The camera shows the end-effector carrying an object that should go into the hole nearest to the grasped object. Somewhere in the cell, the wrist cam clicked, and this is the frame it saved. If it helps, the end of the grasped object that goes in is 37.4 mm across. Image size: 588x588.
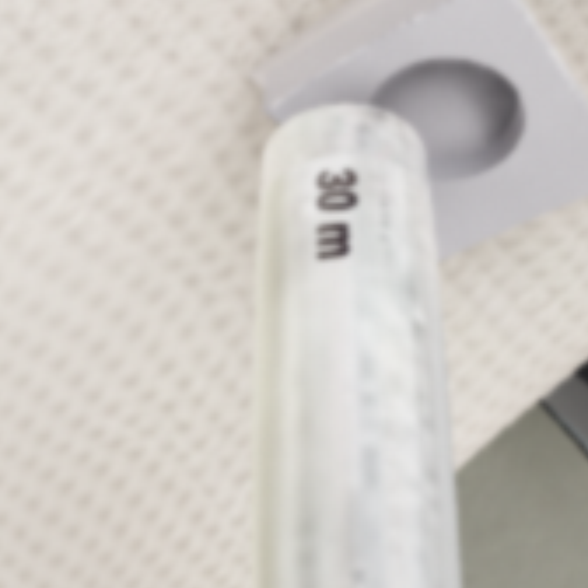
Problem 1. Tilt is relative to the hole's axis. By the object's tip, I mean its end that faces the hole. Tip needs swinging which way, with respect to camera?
Away from the camera.
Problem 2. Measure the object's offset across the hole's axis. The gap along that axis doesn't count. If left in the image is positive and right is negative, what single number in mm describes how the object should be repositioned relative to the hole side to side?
-24.5 mm
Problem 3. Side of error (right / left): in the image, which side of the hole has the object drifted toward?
Left
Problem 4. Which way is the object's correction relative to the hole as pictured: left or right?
Right
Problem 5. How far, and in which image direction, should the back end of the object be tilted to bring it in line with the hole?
2.3° to the right
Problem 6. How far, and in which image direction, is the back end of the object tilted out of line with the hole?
2.3° to the left
